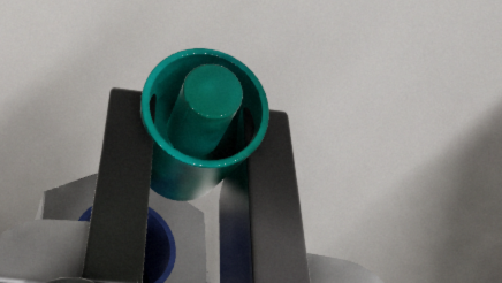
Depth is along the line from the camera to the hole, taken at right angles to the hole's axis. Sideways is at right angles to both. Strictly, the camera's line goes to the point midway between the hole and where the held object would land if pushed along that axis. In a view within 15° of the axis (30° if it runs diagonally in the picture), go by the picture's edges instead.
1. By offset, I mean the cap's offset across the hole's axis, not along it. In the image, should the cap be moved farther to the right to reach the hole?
No

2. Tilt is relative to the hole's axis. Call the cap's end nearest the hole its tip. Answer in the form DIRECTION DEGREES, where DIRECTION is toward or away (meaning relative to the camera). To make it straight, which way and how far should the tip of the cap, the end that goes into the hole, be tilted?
toward 15

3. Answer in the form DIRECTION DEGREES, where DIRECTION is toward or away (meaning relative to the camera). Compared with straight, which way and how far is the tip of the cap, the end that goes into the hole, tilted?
away 15
